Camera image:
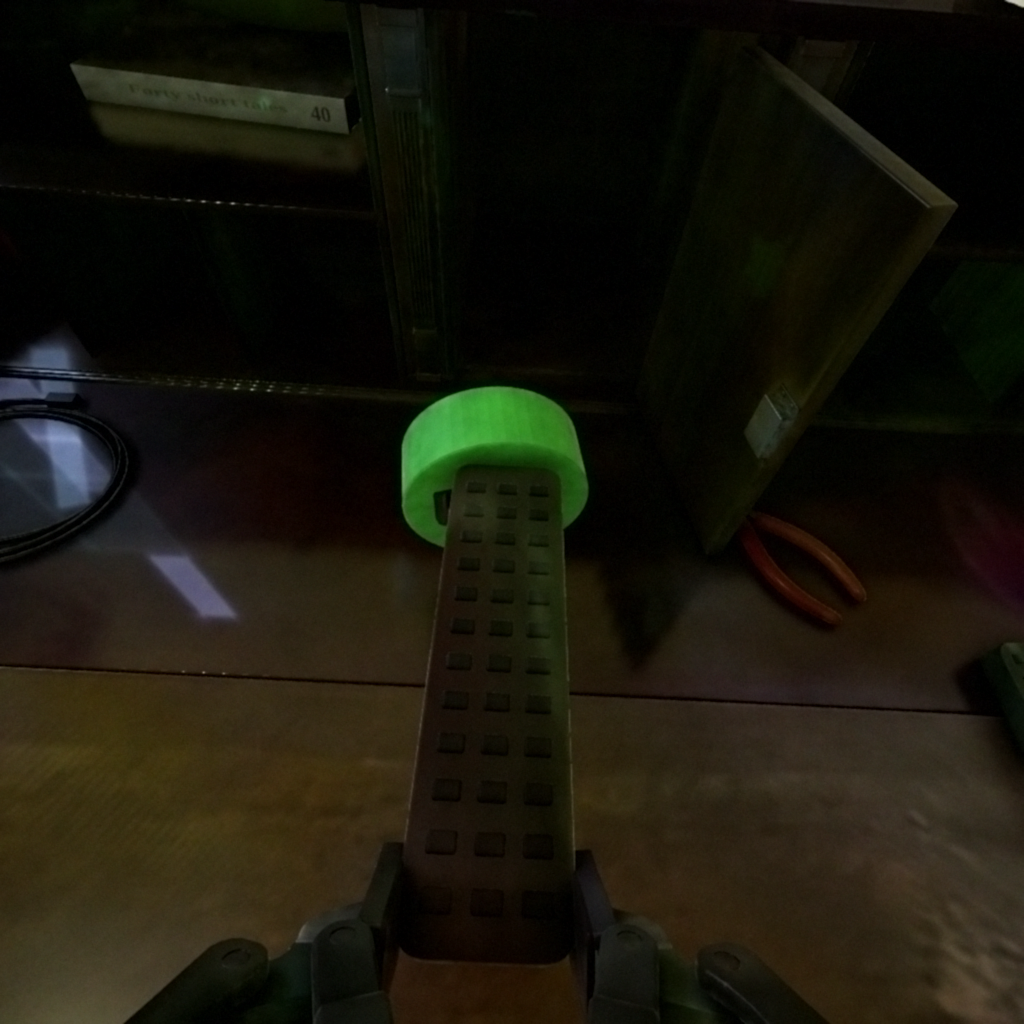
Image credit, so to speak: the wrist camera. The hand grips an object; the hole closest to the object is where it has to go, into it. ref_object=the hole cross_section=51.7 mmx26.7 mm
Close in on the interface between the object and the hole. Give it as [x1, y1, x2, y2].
[240, 340, 840, 940]
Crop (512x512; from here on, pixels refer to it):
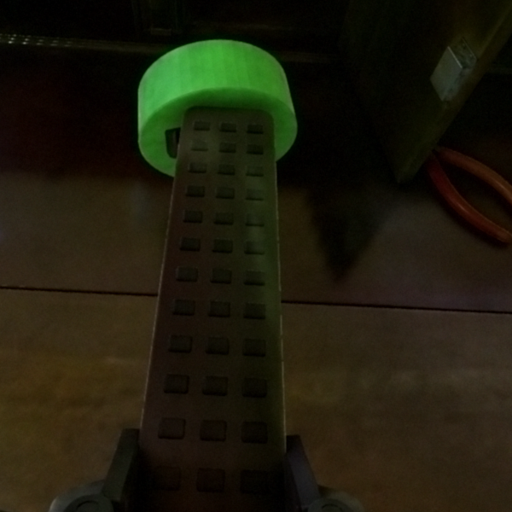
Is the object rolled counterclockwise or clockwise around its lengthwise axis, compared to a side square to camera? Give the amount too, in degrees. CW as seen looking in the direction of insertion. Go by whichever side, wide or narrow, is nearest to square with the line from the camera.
1° clockwise
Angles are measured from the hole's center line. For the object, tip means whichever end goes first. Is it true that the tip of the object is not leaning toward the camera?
Yes
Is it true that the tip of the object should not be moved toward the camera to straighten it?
No
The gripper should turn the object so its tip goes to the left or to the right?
So the tip goes to the left.
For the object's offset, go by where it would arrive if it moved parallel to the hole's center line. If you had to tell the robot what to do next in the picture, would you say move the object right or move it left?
I'd say move it left.
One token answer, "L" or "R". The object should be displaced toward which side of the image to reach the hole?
L
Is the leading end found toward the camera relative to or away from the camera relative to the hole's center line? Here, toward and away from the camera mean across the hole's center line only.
toward
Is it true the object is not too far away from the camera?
Yes
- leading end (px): (228, 118)
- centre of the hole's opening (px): (219, 141)
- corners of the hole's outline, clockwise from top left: (172, 129), (266, 124), (261, 151), (174, 157)
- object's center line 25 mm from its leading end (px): (226, 155)
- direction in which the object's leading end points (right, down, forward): [0.03, -0.76, 0.65]
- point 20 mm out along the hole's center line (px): (222, 170)
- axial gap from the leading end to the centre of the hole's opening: 4.7 mm
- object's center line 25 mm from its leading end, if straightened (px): (233, 158)
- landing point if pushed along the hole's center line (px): (227, 111)
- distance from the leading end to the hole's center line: 26.4 mm
